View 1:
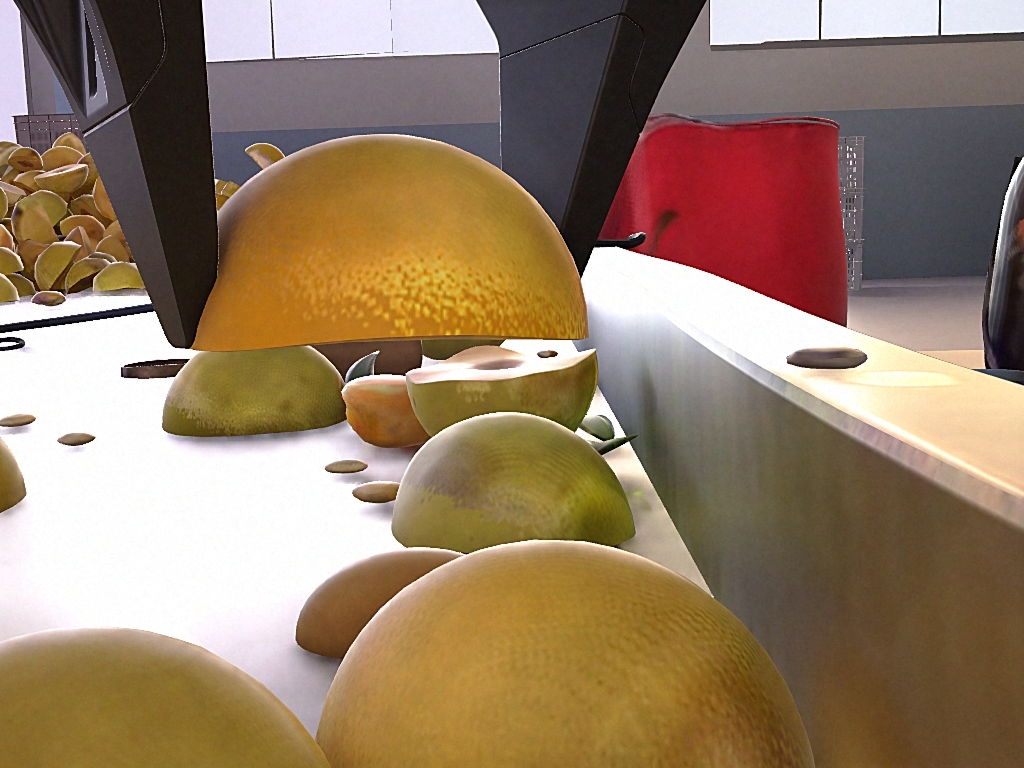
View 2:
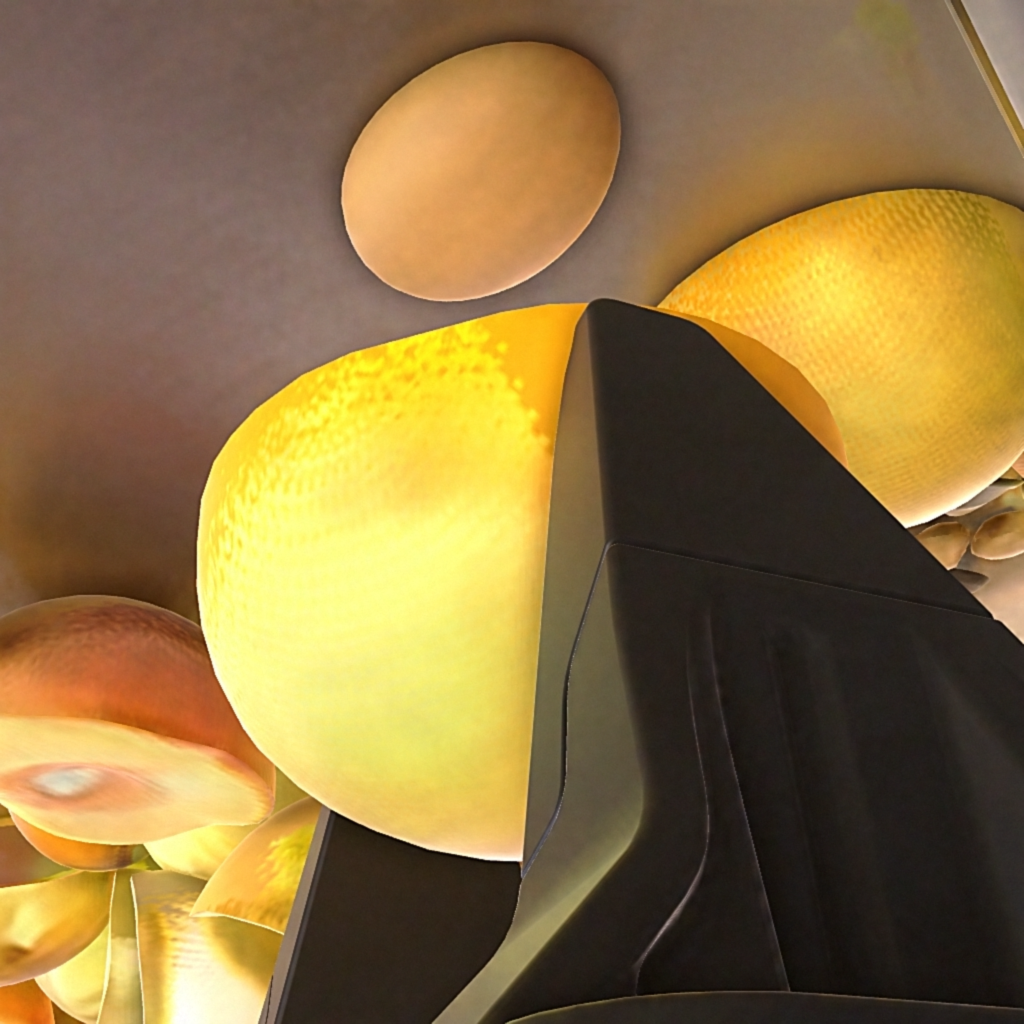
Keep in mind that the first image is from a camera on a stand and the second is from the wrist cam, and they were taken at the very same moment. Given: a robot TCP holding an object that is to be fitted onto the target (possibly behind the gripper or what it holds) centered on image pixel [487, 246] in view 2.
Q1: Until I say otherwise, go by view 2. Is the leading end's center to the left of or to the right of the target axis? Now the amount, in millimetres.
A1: right, 0.7 mm

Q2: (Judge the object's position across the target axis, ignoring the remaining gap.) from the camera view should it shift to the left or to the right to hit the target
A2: to the left

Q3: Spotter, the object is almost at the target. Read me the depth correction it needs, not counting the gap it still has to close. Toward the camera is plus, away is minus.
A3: +4.3 mm

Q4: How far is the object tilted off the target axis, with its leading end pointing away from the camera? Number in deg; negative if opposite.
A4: 4

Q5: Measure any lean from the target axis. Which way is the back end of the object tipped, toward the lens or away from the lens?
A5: Toward the lens

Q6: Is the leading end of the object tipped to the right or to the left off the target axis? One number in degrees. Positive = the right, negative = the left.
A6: 1

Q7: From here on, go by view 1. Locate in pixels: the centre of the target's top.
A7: (408, 553)

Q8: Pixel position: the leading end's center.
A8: (385, 343)

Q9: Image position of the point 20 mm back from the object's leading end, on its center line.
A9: (383, 219)

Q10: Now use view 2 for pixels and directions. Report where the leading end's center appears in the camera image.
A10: (526, 527)

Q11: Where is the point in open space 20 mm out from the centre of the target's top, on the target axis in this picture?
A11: (502, 380)

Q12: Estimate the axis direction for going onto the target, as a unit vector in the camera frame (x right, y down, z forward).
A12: [-0.09, -0.83, 0.55]

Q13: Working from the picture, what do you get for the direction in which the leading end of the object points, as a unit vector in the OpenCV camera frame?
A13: [-0.07, -0.79, 0.60]

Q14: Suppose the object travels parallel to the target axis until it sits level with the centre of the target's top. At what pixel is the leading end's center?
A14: (496, 271)

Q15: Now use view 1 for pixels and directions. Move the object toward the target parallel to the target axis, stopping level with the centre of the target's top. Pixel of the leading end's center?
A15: (396, 560)

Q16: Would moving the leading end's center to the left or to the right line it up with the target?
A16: right
